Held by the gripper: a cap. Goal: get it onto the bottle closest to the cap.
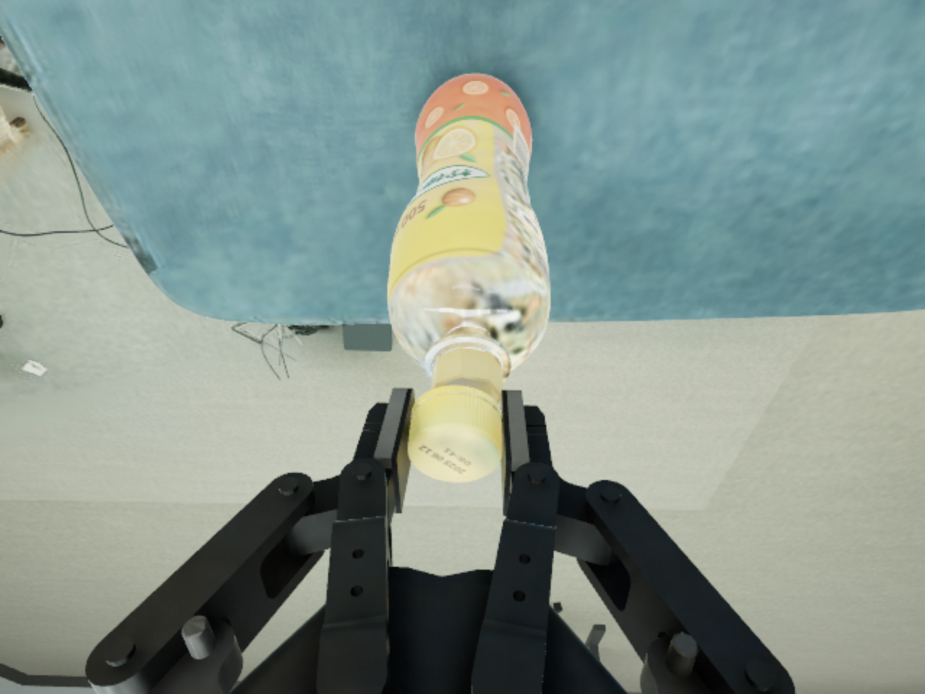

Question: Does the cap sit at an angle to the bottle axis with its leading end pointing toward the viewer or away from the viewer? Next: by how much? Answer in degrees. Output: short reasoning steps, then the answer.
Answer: If it were straight, the cap would be seen about 54° from end-on
It's seen about 49° from end-on
Its tail end leans 54 - 49 = 5° toward the viewer, so its leading end points away from the viewer
Answer: Away, 5 degrees
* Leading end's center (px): (457, 416)
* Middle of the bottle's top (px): (466, 398)
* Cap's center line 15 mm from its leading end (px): (454, 452)
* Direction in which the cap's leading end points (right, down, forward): [0.04, -0.67, 0.74]
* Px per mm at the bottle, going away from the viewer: 1.8
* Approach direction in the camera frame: [0.03, -0.72, 0.69]
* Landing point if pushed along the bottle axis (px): (457, 398)
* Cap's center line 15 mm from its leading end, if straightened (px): (455, 454)
